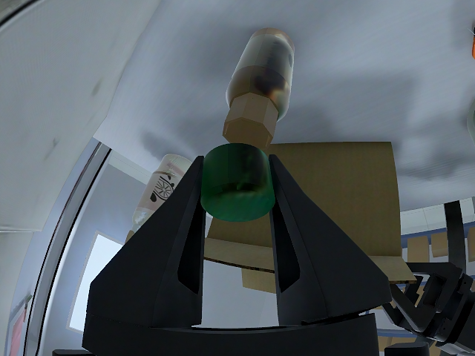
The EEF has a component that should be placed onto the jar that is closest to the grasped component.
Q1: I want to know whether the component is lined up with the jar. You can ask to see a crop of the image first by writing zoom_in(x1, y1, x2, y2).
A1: zoom_in(180, 100, 320, 240)
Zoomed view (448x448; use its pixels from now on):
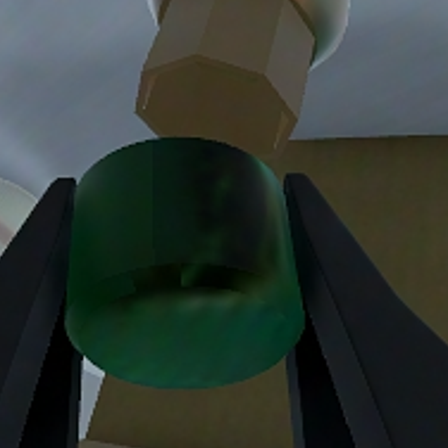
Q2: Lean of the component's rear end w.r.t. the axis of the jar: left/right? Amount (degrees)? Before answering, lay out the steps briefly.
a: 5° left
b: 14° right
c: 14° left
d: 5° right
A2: Leading end at [179, 211]
20 mm back along its center line: [182, 325]
If it were straight, that would be at [143, 330]
The difference has a component of 35.2 px right
At about 7.38 px/mm, that's 35.2 / 7.38 = 4.8 mm
Its rear end leans asin(4.8 / 20) = 14° that way, so its leading end points left
=> b
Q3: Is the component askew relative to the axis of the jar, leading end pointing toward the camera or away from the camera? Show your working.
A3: If it were straight, the component would be seen about 60° from end-on
It's seen about 50° from end-on
Its rear end leans 60 - 50 = 10° toward the camera, so its leading end points away from the camera
=> away
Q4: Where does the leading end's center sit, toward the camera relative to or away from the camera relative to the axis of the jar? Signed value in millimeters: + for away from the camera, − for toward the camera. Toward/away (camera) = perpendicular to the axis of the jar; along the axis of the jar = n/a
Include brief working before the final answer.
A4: Leading end at [179, 211], jar at [213, 116]
Gap along the axis ≈ 15.9 mm
Pushed straight on, it lands at [204, 130]
Its miss has a component of 15.6 px away from the camera
Scale that way ≈ 3.8 px/mm
Offset = 15.6 / 3.8 = 4.1 mm
=> 4.1
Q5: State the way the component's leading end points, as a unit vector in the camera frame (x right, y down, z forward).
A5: [-0.02, -0.80, 0.60]
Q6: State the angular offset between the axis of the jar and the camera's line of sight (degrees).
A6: 52
